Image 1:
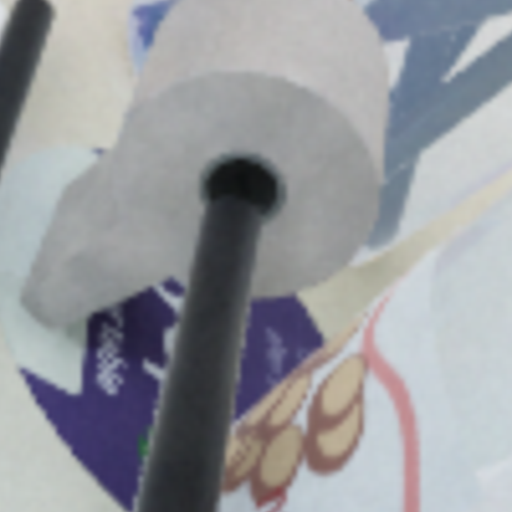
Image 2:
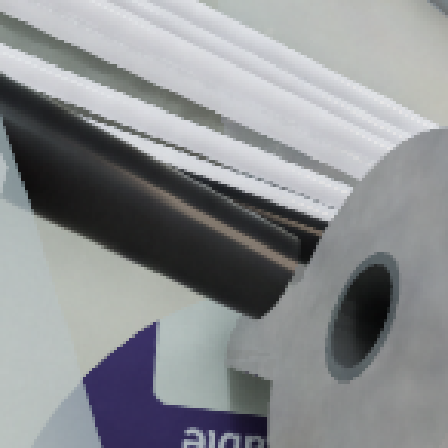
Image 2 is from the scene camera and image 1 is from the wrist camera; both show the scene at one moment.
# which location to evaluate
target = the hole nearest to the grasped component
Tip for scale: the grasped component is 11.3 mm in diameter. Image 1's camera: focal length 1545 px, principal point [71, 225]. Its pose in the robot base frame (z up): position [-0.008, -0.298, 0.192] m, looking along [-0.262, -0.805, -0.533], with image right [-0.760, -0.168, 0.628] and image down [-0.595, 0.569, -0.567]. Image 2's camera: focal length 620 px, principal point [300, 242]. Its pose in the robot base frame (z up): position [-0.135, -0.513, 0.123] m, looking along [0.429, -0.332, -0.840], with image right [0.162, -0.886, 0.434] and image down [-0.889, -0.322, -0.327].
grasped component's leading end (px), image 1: [230, 223]
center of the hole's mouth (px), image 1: [242, 190]
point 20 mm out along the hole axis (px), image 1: [229, 246]
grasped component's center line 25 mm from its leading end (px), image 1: [218, 285]
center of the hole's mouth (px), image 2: [360, 315]
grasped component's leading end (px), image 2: [272, 276]
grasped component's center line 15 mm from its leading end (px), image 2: [162, 219]
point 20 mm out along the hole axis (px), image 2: [215, 258]
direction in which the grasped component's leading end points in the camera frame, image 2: [0.81, 0.45, 0.38]
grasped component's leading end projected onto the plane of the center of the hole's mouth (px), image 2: [359, 311]
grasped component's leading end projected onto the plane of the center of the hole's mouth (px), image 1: [238, 188]
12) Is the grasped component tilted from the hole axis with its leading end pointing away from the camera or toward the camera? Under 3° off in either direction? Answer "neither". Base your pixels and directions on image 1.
away
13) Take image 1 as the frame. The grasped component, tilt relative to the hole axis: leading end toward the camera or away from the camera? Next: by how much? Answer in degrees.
away, 7°
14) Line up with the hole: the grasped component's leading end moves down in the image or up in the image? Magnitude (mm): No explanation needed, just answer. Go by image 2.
0 mm
